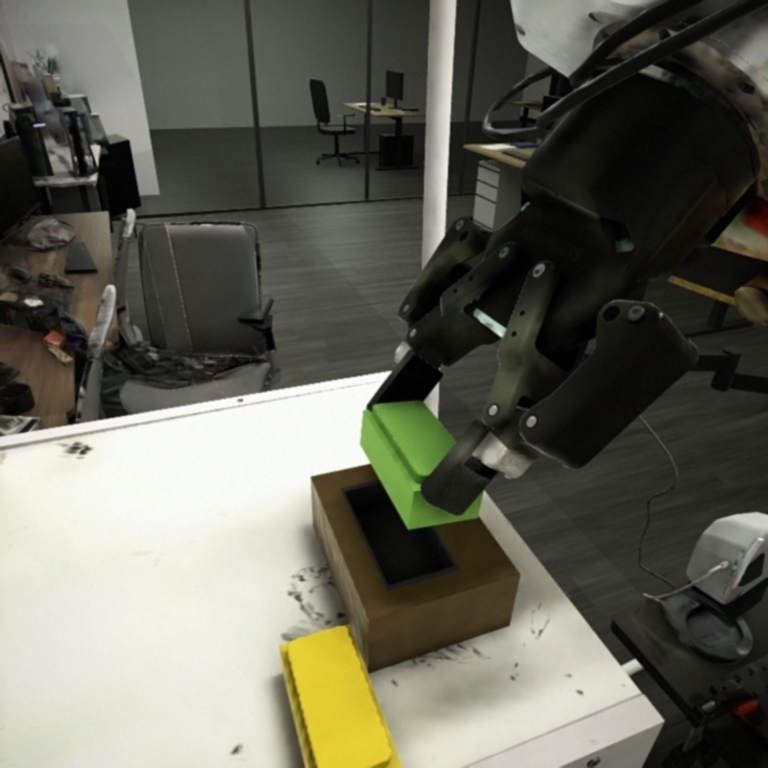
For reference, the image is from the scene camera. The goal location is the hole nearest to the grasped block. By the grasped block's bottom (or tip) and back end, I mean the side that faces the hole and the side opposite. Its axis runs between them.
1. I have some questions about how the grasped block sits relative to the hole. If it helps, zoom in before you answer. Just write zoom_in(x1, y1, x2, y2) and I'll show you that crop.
zoom_in(320, 340, 610, 630)
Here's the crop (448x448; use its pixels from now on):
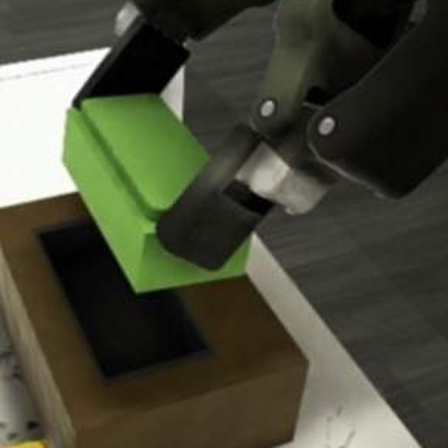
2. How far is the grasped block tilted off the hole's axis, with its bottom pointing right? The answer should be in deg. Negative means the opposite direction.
-4
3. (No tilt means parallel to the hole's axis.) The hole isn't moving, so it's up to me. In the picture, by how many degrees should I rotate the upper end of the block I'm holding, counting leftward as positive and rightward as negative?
4°
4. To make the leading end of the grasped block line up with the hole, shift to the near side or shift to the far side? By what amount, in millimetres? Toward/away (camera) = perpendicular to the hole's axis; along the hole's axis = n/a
4.1 mm to the far side
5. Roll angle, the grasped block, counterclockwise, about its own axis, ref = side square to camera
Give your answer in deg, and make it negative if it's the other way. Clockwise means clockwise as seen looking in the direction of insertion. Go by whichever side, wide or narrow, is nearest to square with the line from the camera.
+27
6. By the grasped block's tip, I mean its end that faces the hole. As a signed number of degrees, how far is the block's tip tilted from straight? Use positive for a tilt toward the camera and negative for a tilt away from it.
+5°
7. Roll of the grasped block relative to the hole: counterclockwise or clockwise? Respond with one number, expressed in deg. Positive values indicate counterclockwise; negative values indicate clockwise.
-1
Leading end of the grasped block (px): (145, 213)
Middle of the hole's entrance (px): (116, 287)
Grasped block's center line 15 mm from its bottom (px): (151, 170)
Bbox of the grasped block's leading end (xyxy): [61, 150, 244, 293]
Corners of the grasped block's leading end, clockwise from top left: (61, 160), (152, 150), (244, 275), (136, 293)
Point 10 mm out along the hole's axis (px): (117, 264)
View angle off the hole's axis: 45 deg
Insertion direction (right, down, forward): [-0.03, 0.86, 0.51]
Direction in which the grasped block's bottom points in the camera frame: [-0.10, 0.89, 0.45]
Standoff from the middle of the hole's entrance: 34.6 mm
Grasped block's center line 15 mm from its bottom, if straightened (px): (148, 172)
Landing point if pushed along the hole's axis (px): (139, 298)
